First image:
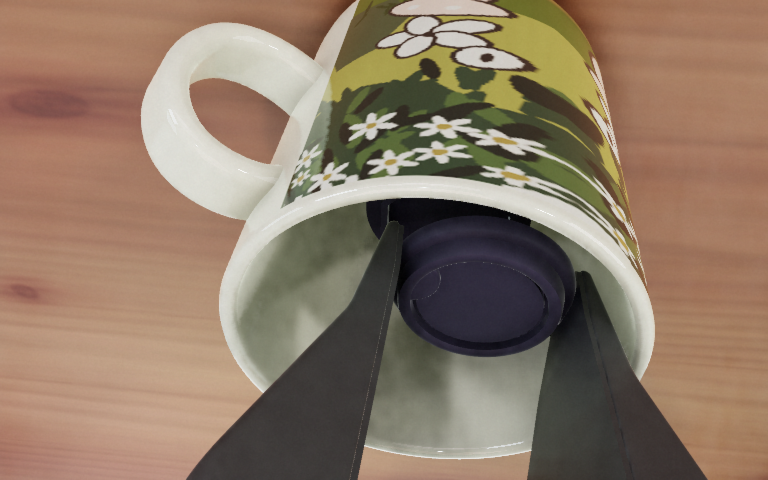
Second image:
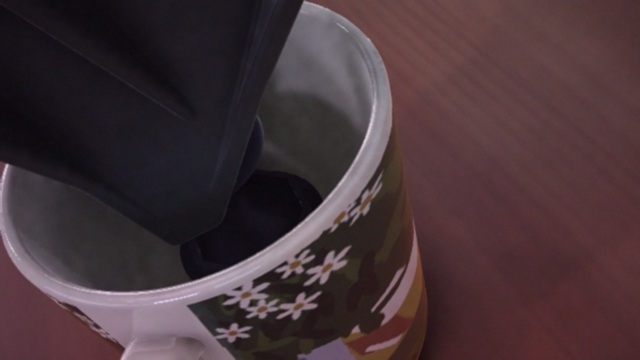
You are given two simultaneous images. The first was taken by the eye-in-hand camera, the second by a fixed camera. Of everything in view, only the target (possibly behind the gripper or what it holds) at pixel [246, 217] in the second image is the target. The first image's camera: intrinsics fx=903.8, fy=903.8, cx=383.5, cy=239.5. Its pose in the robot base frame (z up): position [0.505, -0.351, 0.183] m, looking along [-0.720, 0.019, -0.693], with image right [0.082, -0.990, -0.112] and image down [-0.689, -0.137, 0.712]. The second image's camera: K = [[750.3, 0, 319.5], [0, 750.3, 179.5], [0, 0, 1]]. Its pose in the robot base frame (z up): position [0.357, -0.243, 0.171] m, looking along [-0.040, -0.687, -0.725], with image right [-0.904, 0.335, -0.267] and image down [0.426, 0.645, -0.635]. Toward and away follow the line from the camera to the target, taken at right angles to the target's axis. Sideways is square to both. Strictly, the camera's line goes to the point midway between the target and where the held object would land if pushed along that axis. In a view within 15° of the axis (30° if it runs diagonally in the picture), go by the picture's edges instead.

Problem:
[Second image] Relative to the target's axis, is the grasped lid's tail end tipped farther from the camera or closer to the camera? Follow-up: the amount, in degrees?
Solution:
1 degree closer
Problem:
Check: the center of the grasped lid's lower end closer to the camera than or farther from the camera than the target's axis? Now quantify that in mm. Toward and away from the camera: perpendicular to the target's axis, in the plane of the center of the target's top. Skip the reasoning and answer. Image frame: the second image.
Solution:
8 mm farther
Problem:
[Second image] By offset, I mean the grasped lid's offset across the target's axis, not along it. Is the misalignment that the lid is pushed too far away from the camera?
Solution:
Yes
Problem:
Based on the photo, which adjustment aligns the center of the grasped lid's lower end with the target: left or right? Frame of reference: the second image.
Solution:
right
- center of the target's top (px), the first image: (446, 230)
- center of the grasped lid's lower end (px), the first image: (480, 280)
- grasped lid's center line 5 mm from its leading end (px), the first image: (479, 300)
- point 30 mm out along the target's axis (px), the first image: (436, 341)
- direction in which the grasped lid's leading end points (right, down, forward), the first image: [0.13, -0.73, 0.67]
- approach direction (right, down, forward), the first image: [0.11, -0.71, 0.69]
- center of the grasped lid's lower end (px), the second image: (184, 156)
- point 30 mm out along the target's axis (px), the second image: (194, 127)
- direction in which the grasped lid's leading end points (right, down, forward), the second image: [0.24, 0.64, 0.73]
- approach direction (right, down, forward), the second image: [0.27, 0.63, 0.73]
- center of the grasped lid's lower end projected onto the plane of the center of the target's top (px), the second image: (215, 207)
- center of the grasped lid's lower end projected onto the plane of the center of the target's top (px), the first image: (484, 215)
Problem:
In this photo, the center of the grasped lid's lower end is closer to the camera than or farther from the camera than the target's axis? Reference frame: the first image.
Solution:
closer
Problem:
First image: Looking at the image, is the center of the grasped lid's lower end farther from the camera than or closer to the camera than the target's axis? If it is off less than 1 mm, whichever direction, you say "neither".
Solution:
closer
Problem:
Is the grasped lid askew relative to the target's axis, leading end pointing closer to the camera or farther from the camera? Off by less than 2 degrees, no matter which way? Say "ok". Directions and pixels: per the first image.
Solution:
ok
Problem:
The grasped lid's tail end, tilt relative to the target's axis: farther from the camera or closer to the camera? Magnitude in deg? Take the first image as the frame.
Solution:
1 degree farther
